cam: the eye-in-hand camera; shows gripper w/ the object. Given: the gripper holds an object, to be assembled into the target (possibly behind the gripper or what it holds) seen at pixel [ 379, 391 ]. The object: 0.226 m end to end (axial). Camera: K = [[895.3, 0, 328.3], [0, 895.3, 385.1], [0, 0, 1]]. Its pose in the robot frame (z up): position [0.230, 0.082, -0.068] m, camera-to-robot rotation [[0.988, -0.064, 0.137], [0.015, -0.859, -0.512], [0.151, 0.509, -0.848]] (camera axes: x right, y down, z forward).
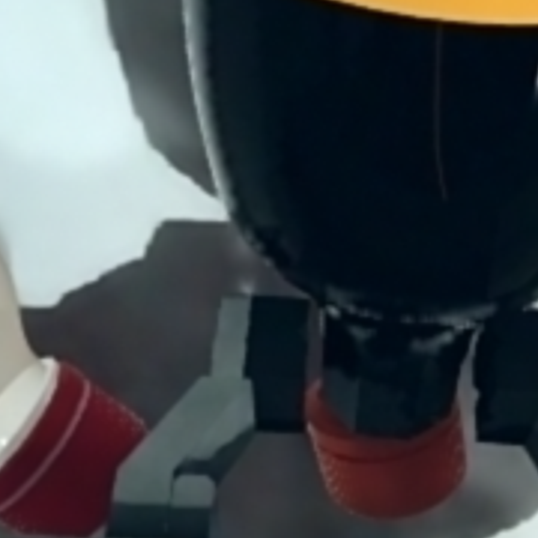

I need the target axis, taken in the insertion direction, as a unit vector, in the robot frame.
[0.22, -0.98, 0.00]
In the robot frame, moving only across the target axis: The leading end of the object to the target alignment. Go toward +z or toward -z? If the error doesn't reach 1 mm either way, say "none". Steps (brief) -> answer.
Move to the right ≈ -1.5 mm, along [0.97, 0.22, 0.09]
Move away from the viewer ≈ 9.1 mm, along [0.09, 0.02, -1.00]
z: -1.5 × 0.09 + 9.1 × -1.0 = -9.2 mm
=> -z
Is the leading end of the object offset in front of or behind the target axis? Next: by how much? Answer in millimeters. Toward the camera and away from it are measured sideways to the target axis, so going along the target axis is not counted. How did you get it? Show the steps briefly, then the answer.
Leading end at x=387, y=388, target at x=379, y=391
Gap along the axis ≈ 6.2 mm
Pushed straight in, it lands at x=392, y=415
Its miss has a component of 26.8 px toward the viewer
Scale that way ≈ 2.94 px/mm
Offset = 26.8 / 2.94 = 9.1 mm
=> 9.1 mm in front
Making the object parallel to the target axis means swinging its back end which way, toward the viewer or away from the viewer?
away
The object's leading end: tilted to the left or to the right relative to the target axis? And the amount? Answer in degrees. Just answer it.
13° left
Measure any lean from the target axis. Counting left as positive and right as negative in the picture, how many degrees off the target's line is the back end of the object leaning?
-13°
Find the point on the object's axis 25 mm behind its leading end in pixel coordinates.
x=401, y=284
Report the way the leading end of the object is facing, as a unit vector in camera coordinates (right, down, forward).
[-0.05, 0.67, 0.74]
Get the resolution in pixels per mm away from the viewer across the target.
2.8
